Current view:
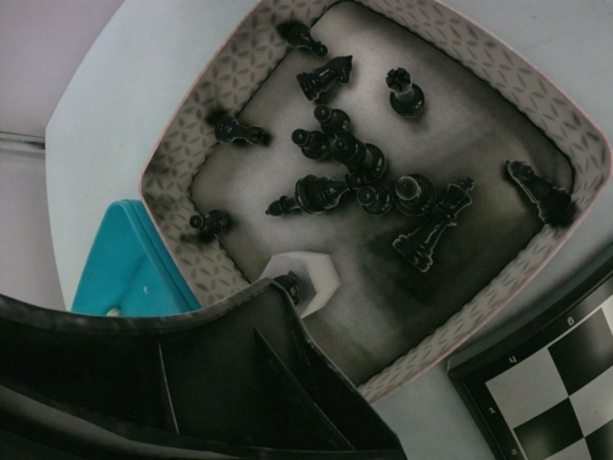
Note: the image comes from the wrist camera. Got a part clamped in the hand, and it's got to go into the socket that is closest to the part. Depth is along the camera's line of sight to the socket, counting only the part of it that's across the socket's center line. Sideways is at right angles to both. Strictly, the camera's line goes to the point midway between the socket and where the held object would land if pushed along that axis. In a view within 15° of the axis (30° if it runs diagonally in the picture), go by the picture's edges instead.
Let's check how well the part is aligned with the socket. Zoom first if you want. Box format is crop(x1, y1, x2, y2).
crop(240, 240, 340, 340)
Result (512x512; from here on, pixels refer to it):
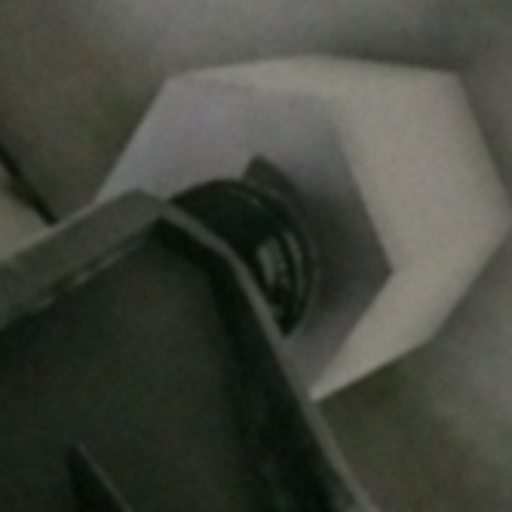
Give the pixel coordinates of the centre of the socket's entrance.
[233, 240]
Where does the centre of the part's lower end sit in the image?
[238, 263]
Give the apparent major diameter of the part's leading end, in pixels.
179
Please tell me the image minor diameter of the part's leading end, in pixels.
150
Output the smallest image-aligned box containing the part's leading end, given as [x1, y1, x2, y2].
[161, 175, 319, 348]
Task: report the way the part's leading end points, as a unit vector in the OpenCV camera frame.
[0.42, -0.08, 0.90]
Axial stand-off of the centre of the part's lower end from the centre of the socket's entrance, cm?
0.16 cm
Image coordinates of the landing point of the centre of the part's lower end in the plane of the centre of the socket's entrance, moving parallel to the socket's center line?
[247, 259]
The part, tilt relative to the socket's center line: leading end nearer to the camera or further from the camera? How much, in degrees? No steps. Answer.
0°
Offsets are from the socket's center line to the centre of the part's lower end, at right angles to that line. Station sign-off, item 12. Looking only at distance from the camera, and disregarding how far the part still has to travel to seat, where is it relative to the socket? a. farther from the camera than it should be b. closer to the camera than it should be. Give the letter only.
b
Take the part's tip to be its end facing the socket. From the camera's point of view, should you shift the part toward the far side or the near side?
The far side
